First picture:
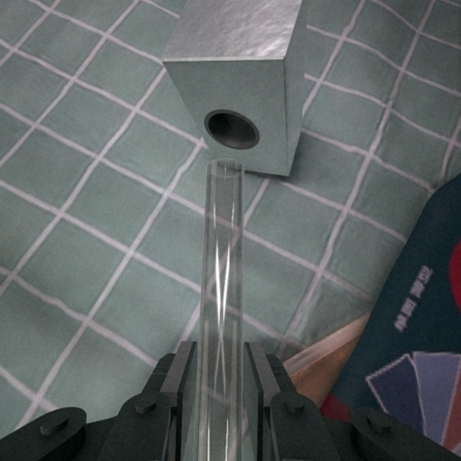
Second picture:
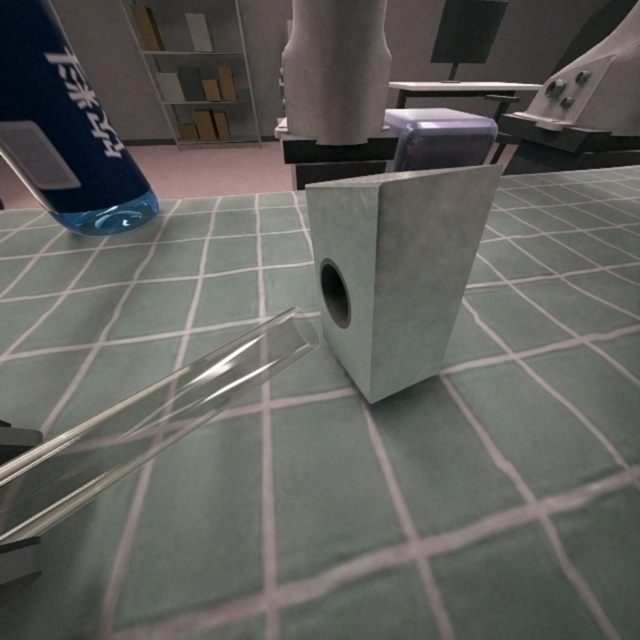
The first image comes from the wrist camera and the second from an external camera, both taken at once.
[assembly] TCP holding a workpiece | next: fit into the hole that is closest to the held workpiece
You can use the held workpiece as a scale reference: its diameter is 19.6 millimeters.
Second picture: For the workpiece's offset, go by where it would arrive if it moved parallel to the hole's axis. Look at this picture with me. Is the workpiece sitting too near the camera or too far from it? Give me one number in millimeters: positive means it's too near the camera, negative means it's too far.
-9.4 mm
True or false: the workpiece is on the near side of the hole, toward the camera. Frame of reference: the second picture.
False
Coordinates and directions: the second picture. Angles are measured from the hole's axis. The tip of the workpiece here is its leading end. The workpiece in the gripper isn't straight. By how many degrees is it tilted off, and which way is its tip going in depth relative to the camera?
10.4°, tip away from the camera
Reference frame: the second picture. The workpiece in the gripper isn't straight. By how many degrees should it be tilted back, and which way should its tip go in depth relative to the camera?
10.4°, tip toward the camera
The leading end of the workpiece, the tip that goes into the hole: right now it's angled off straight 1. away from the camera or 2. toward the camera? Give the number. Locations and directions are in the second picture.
1
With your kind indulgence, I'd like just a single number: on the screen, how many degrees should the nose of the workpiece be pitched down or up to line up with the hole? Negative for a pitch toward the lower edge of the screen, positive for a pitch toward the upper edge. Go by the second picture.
-12.0°
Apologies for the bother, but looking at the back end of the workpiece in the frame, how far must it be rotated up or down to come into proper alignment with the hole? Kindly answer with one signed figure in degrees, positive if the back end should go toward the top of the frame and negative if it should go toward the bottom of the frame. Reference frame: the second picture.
+12.0°
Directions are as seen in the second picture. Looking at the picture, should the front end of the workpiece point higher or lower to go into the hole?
lower
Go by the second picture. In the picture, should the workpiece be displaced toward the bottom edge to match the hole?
No
